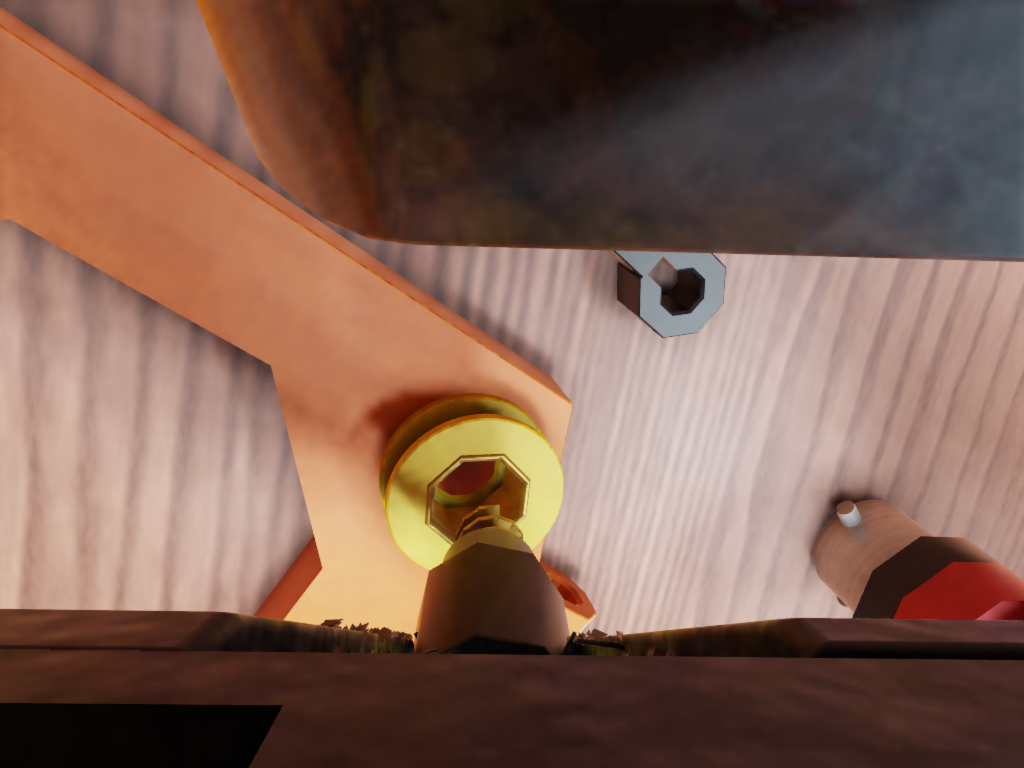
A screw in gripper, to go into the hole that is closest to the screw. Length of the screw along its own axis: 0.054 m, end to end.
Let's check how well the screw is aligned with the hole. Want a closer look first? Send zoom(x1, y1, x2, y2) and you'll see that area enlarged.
zoom(330, 420, 650, 740)
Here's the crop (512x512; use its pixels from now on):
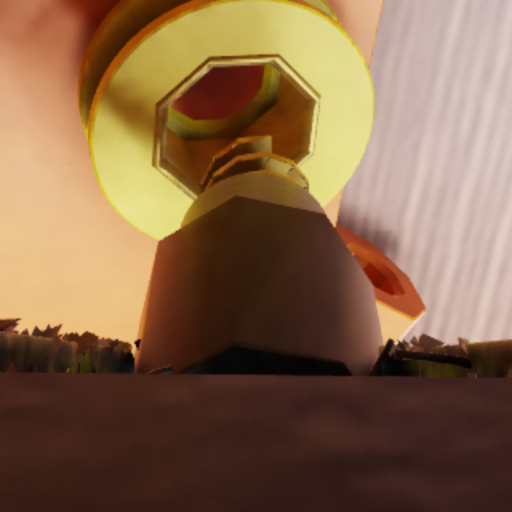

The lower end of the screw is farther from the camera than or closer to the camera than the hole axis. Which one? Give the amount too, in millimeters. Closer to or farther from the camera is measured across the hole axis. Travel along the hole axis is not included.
Farther, 4.4 mm

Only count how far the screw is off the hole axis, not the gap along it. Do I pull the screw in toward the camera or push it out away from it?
Pull it in toward the camera, 4.4 mm.

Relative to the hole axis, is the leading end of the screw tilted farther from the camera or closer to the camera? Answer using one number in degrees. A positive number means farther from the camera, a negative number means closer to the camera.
15.2
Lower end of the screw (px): [255, 181]
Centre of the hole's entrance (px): [237, 131]
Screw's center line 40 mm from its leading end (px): [256, 373]
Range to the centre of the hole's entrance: 15.4 cm
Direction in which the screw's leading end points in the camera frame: [-0.03, -0.23, 0.97]
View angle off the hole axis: 34.8°
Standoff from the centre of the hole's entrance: 4.2 mm
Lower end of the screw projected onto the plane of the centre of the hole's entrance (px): [246, 161]
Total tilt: 17.8°
